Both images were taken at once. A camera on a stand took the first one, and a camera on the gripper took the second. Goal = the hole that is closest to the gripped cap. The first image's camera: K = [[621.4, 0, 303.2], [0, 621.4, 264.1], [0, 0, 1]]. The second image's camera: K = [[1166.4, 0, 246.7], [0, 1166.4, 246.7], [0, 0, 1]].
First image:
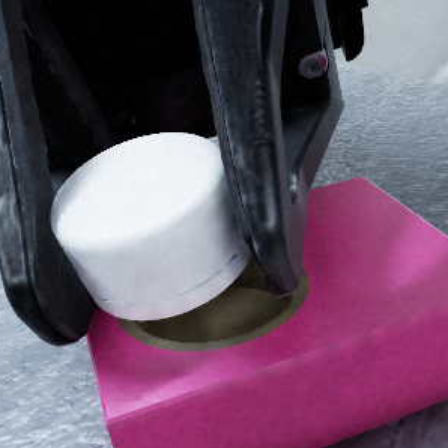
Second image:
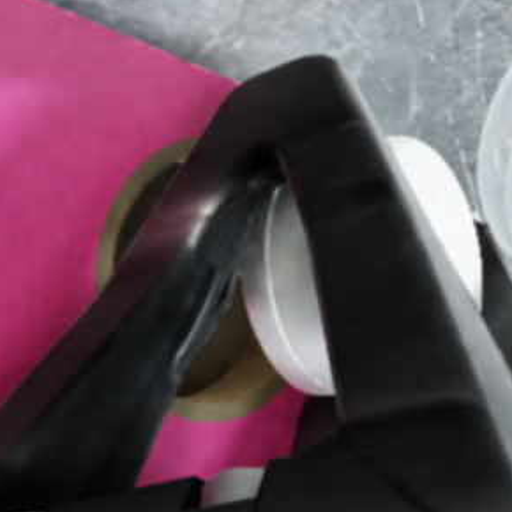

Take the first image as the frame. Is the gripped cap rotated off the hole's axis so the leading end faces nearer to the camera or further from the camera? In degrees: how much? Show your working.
Leading end at (172, 255)
10 mm back along its center line: (151, 212)
If it were straight, that would be at (161, 204)
The difference has a component of 4.5 px nearer to the camera
At about 2.51 px/mm, that's 4.5 / 2.51 = 1.8 mm
Its back end leans asin(1.8 / 10) = 10° that way, so its leading end points further from the camera
Answer: 10° further

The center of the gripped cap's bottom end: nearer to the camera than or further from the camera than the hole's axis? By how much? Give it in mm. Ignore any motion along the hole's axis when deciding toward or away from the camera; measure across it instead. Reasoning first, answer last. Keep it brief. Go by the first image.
The first image: leading end at (172, 255), hole at (213, 290)
The second image: leading end at (312, 274), hole at (217, 278)
Let g be the gap along the axis, d the offset away from the first image's camera, and s the offset to the right in the first image
s ≈ -6.1 mm
In the first image it looks 7.1 mm out along the axis: 0.84 g + 0.54 d + 0.02 s = 7.1
In the second image it looks -0.3 mm across the axis (down is positive): 0.92 d - 0.39 s = -0.3
Solving: g = 10.5 mm, d = -2.9 mm
Answer: 2.9 mm nearer

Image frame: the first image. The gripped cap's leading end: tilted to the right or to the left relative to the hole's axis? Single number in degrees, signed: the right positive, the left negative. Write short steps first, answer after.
Leading end at (172, 255)
10 mm back along its center line: (151, 212)
If it were straight, that would be at (161, 204)
The difference has a component of 11.2 px to the left
At about 6.19 px/mm, that's 11.2 / 6.19 = 1.8 mm
Its back end leans asin(1.8 / 10) = 10° that way, so its leading end points to the right
Answer: 10
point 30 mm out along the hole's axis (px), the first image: (186, 137)
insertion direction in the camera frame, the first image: [0.07, 0.85, 0.52]
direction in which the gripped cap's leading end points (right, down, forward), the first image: [0.20, 0.70, 0.68]
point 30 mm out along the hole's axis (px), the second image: (389, 274)
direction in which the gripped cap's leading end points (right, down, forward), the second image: [-0.79, 0.13, 0.59]
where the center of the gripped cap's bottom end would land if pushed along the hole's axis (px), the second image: (258, 275)
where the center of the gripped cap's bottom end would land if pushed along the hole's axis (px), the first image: (182, 304)

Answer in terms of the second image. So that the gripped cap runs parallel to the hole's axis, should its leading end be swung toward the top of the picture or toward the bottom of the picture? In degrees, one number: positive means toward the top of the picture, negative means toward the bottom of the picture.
5

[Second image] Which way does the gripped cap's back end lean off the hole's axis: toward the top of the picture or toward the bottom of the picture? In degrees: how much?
5° up
